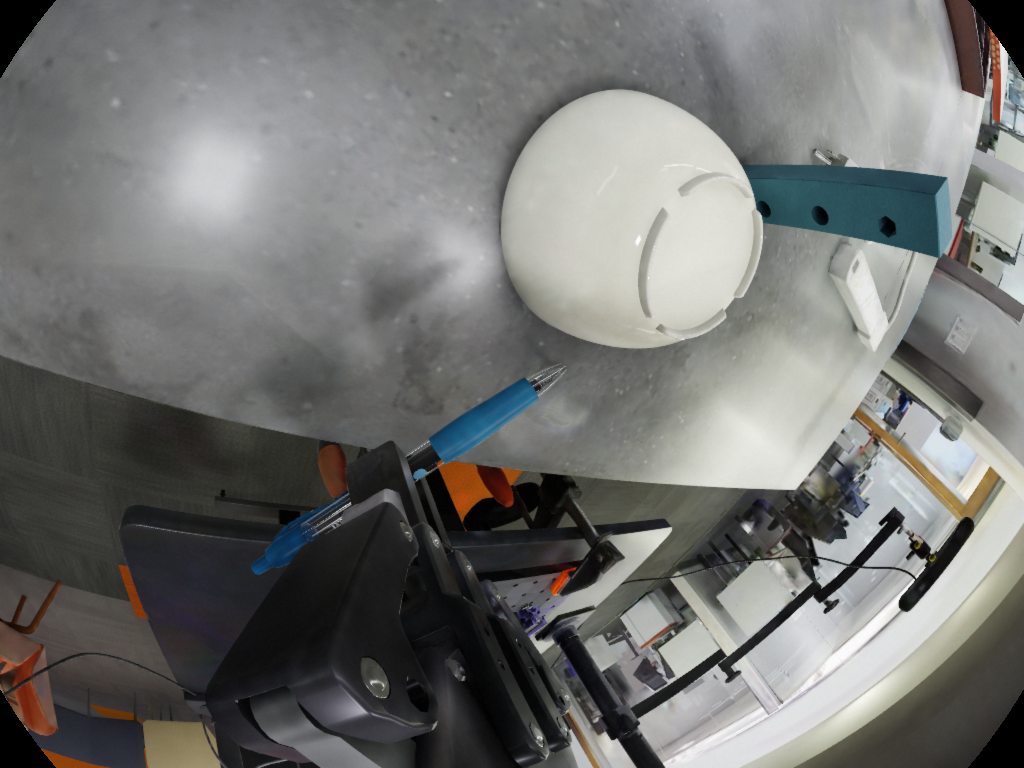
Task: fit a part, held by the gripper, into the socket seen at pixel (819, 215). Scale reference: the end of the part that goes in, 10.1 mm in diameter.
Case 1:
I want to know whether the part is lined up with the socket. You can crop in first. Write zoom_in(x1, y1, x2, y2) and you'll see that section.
zoom_in(340, 30, 860, 550)
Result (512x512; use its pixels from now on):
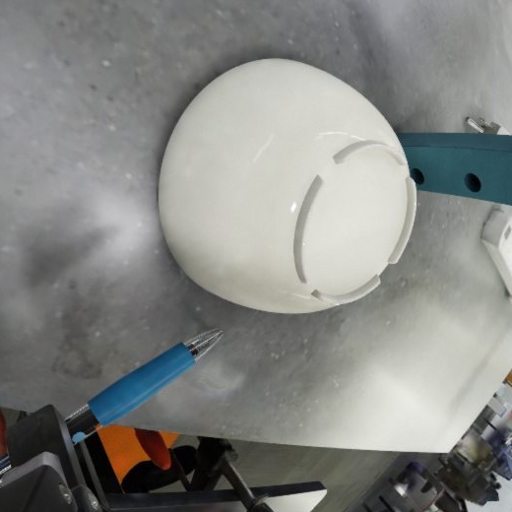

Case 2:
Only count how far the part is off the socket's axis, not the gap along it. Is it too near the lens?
Yes

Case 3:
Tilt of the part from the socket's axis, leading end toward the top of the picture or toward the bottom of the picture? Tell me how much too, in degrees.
1° down

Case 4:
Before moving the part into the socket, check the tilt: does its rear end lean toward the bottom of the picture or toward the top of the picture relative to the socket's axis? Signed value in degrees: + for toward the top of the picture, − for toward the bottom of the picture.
1

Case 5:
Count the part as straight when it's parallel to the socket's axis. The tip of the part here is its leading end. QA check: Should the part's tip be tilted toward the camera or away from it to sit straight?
The tip should be tilted 8° toward the camera.

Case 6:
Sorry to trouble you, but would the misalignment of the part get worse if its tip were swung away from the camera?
Yes
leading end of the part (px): (220,331)
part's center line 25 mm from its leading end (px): (164,369)
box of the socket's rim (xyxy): [463, 173, 480, 192]
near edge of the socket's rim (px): (478,178)
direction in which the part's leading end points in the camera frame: [0.83, -0.54, 0.15]
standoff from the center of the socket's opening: 153.0 mm
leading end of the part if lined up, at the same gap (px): (241,362)
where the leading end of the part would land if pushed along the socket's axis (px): (458,158)
